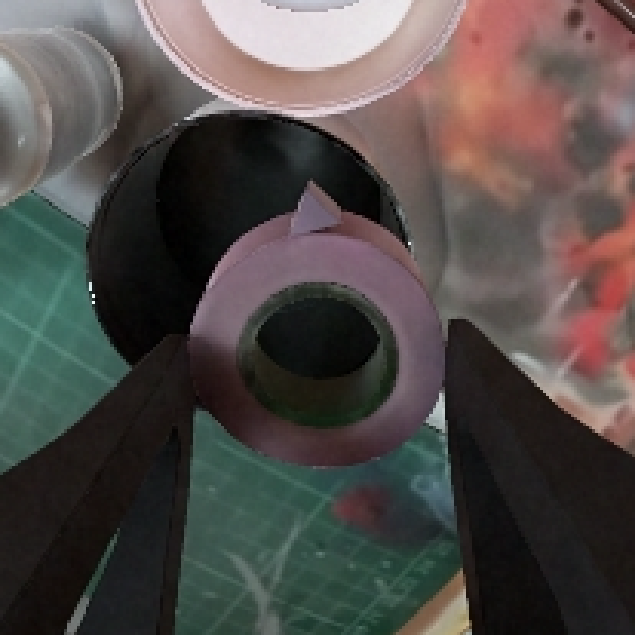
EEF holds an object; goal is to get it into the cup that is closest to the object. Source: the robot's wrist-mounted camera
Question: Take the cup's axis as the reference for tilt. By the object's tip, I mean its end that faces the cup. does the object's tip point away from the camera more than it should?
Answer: yes

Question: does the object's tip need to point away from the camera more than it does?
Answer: no

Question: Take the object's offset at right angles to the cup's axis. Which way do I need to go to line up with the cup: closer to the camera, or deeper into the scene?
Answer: Closer to the camera.

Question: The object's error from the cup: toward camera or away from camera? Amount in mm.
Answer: Away from camera, 3 mm.
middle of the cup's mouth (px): (246, 279)
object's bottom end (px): (317, 320)
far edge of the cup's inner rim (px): (229, 416)
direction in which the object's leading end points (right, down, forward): [-0.03, -0.09, 1.00]
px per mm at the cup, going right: 5.2
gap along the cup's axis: 8 mm
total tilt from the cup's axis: 5.9 deg
